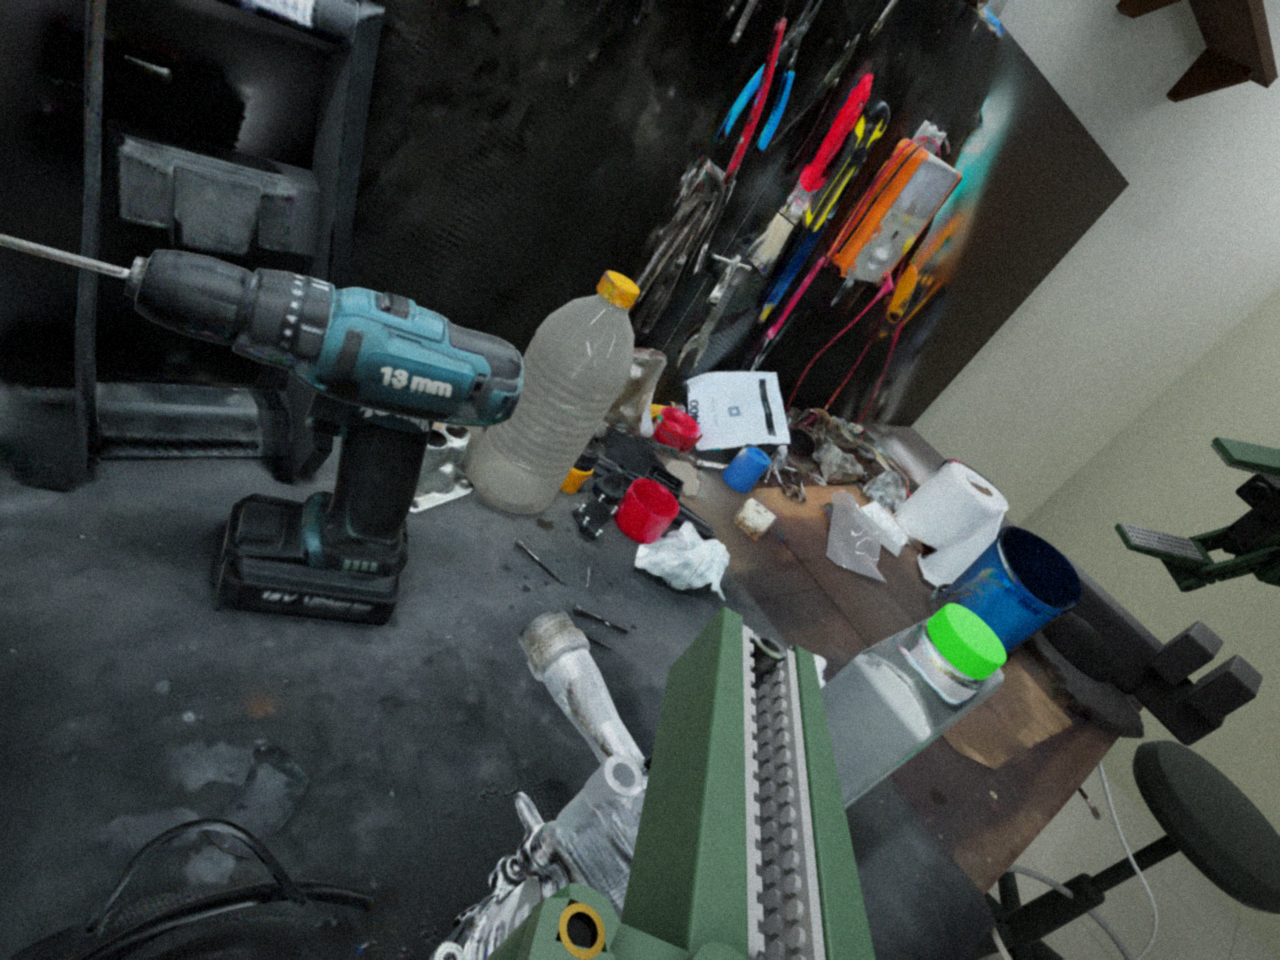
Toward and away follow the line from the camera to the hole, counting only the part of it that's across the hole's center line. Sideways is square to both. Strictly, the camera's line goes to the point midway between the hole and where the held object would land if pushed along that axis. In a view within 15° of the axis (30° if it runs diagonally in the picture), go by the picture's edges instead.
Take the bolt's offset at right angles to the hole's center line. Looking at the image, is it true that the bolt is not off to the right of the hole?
No

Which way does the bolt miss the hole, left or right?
right

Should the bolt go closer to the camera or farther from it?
Farther

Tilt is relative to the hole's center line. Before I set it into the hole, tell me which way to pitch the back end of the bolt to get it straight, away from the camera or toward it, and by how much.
Toward the camera by 2°

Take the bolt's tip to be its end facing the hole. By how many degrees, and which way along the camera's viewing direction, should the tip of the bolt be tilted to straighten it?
2° away from the camera
